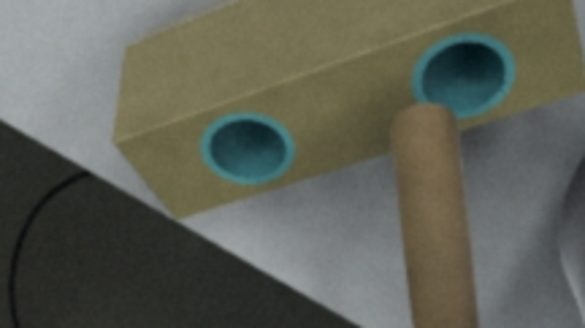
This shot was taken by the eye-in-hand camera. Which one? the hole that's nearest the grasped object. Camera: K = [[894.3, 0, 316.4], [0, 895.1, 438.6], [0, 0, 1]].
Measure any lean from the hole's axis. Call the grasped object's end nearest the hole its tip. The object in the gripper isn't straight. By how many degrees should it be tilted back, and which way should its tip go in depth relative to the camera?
6.5°, tip away from the camera
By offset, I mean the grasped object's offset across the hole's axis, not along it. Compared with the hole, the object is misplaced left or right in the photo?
Left
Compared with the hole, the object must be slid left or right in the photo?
Right
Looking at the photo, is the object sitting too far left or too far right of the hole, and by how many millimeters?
Too far left, 10 mm
